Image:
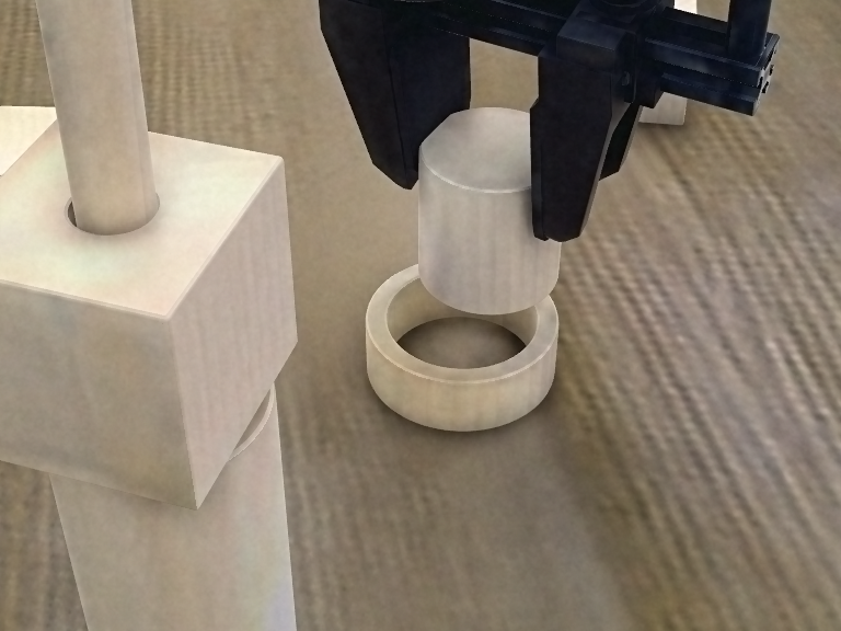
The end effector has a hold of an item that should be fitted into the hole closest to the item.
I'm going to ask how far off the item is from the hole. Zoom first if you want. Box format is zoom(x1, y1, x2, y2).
zoom(300, 100, 680, 480)
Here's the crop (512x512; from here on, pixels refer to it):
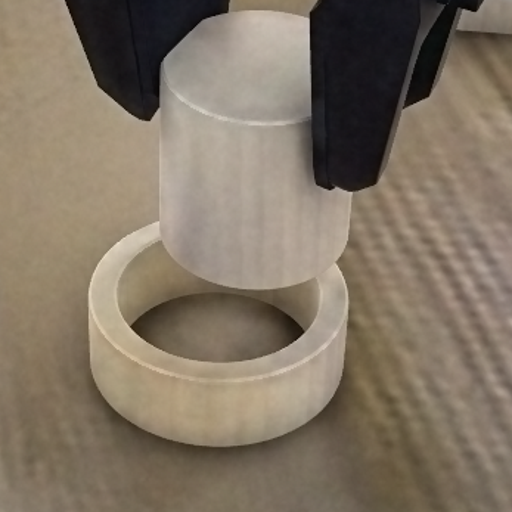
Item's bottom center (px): [253, 228]
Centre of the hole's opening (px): [218, 290]
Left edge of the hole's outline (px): [116, 286]
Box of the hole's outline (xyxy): [116, 226, 320, 360]
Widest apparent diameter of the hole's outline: 205 px
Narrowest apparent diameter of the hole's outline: 133 px
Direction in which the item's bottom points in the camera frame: [-0.01, 0.75, 0.66]
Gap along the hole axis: 14 mm
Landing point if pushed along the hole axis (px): [250, 296]

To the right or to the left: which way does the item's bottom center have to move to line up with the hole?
Left

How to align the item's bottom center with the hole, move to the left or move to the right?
Left

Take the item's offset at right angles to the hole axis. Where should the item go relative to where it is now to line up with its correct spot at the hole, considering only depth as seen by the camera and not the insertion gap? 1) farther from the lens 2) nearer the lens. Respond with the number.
1

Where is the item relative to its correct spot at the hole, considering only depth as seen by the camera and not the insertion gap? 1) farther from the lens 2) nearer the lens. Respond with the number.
2

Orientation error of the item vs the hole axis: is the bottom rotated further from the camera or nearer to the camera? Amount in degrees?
0.5° further
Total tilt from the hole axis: 0.6°
